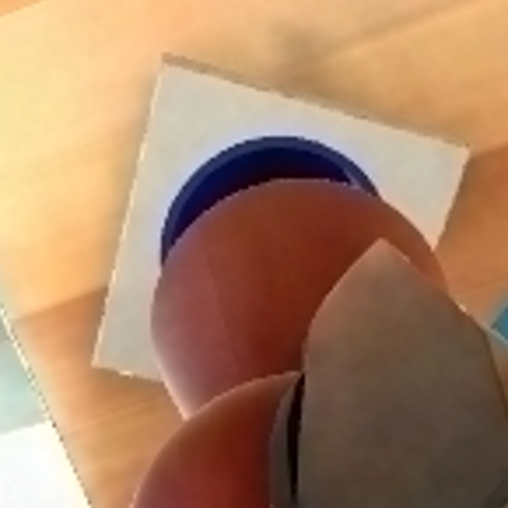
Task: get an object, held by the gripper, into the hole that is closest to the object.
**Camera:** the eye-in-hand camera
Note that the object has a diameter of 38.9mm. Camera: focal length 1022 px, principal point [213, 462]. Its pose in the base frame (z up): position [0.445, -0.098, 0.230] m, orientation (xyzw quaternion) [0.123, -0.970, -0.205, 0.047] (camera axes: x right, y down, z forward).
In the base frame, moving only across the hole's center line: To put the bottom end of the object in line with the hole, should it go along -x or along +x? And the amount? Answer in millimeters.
5.4 mm -x

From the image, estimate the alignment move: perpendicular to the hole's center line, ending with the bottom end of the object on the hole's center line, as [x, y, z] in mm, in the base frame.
[-5.4, 5.5, 0.0]

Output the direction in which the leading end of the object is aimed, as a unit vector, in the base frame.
[-0.08, -0.10, -0.99]

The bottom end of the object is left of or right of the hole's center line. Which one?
left

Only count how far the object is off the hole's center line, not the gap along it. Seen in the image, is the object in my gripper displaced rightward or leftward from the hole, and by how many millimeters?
Leftward, 3.8 mm

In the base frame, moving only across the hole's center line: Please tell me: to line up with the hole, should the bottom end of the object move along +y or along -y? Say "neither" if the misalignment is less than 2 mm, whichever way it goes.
+y

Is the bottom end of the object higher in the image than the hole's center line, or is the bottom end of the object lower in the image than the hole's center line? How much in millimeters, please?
6.7 mm higher

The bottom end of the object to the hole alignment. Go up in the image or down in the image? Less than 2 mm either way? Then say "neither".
down

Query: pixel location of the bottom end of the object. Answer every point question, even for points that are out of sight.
[299, 325]

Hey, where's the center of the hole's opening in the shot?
[276, 257]

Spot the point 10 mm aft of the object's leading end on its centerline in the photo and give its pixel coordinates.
[300, 354]

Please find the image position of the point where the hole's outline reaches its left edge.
[170, 258]

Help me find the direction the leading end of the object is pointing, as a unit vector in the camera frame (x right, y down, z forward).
[0.06, -0.48, 0.88]

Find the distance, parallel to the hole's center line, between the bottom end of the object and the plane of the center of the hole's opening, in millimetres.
Hard to tell from nearly end-on: probably 51 to 72 mm. A look from the side would settle it.

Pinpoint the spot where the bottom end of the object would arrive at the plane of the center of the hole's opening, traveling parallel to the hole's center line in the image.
[257, 223]

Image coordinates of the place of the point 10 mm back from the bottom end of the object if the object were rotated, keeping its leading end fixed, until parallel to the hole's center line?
[308, 348]

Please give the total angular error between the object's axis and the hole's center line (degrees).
7
